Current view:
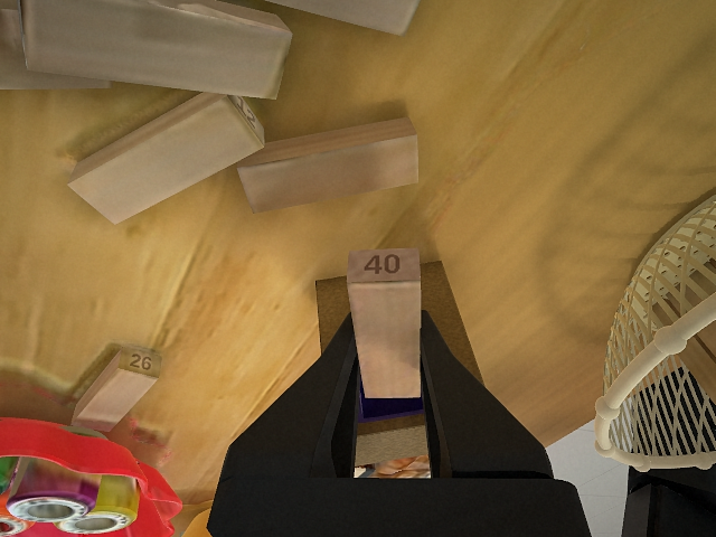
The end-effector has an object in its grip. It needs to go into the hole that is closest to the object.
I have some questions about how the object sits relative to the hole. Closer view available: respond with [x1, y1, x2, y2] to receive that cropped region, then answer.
[310, 230, 540, 460]
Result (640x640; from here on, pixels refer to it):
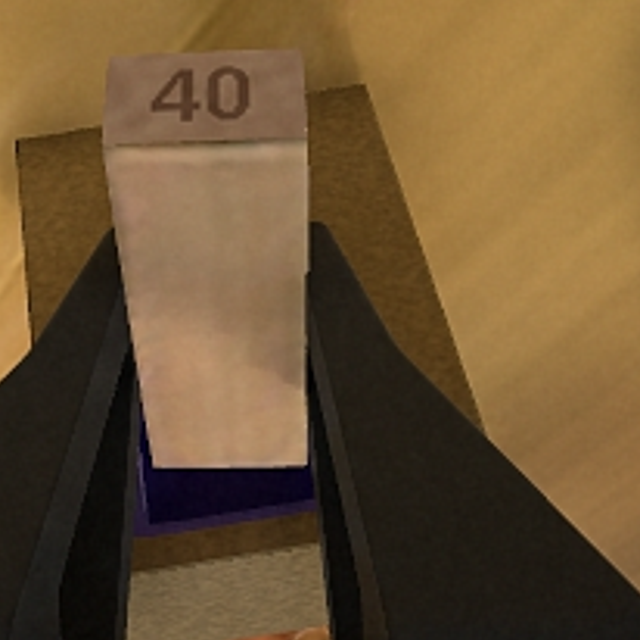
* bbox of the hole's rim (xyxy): [131, 386, 329, 526]
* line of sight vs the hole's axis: 28°
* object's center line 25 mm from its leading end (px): (221, 321)
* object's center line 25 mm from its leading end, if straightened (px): (219, 326)
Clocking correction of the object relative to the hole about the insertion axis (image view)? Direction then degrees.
CCW 9 deg
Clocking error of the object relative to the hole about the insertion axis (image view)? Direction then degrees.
CW 9 deg
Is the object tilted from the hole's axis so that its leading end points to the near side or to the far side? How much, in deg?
1° to the near side
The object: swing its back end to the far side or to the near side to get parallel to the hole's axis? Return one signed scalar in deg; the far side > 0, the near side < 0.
-1
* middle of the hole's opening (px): (227, 454)
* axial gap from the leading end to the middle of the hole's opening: 4.7 mm
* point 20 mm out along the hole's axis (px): (219, 379)
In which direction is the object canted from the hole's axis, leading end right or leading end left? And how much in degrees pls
1° left
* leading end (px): (229, 425)
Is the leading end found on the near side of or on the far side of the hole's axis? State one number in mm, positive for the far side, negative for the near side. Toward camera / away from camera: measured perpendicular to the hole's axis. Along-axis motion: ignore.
+1.9
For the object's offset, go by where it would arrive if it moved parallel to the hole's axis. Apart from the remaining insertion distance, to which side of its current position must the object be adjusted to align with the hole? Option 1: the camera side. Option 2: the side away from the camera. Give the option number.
1
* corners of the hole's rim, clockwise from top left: (131, 413), (302, 386), (329, 496), (146, 526)
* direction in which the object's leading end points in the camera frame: [0.09, 0.70, 0.71]
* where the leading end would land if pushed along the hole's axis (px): (230, 441)
